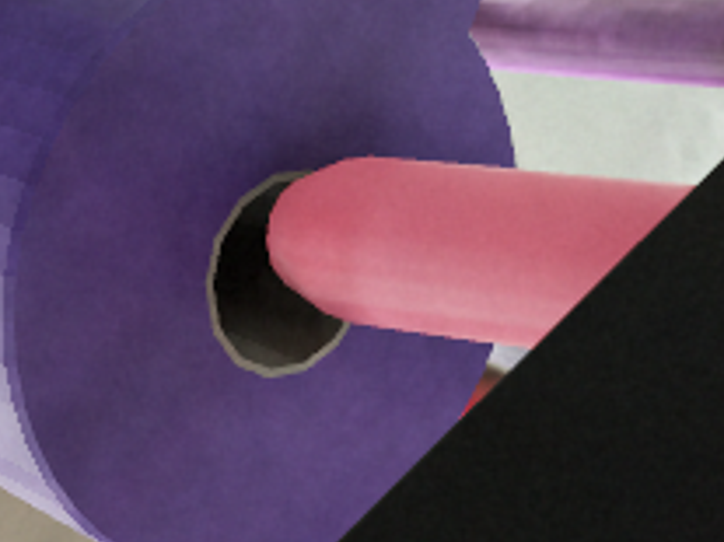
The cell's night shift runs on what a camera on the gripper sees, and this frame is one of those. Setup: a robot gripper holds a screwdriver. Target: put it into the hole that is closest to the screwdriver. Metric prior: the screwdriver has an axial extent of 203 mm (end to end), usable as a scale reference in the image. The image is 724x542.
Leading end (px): [307, 233]
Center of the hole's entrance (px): [290, 274]
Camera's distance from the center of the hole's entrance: 12.6 cm
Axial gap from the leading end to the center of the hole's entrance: 1 mm
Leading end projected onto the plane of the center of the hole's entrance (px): [292, 228]
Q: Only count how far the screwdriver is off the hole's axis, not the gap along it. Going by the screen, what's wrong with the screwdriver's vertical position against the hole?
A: It's high
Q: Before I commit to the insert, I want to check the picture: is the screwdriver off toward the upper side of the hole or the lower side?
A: It's off toward the upper side in the picture.
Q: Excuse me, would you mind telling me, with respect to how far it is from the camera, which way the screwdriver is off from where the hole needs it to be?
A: Too near the camera
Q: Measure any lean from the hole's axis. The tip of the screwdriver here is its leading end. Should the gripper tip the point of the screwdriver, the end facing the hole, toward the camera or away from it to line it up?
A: Away from it
